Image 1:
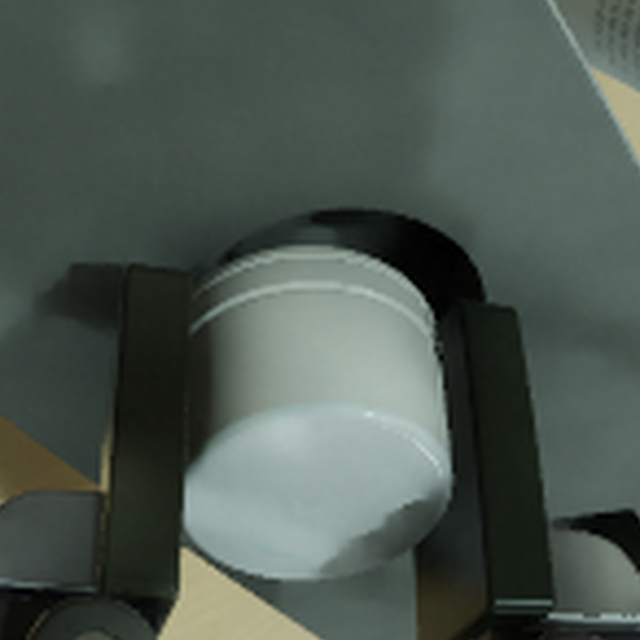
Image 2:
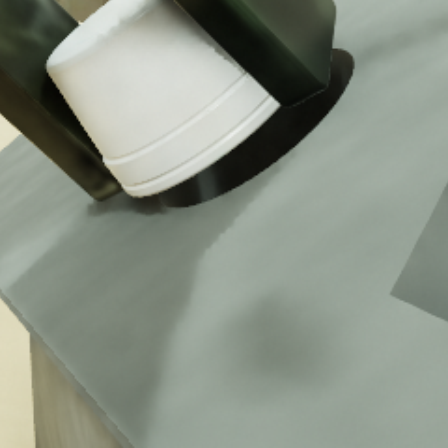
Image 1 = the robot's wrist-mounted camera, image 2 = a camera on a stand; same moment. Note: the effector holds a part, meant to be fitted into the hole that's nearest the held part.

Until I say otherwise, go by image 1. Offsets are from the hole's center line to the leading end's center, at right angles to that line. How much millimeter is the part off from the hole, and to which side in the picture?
4.9 mm to the left
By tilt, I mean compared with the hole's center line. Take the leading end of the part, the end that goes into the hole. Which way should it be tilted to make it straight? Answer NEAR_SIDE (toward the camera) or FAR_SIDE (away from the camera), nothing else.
NEAR_SIDE
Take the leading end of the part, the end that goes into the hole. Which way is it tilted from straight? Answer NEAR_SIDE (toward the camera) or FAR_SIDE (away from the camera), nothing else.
FAR_SIDE
